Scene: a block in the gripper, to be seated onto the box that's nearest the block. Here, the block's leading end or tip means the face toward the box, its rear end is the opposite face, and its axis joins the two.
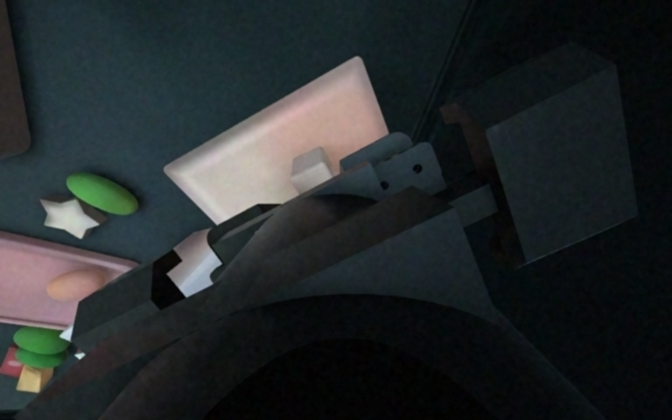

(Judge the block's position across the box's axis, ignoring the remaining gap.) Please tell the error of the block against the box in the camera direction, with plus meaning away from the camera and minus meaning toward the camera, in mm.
-11.7 mm

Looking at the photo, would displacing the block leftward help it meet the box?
Yes

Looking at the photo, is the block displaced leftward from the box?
No

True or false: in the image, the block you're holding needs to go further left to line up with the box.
True
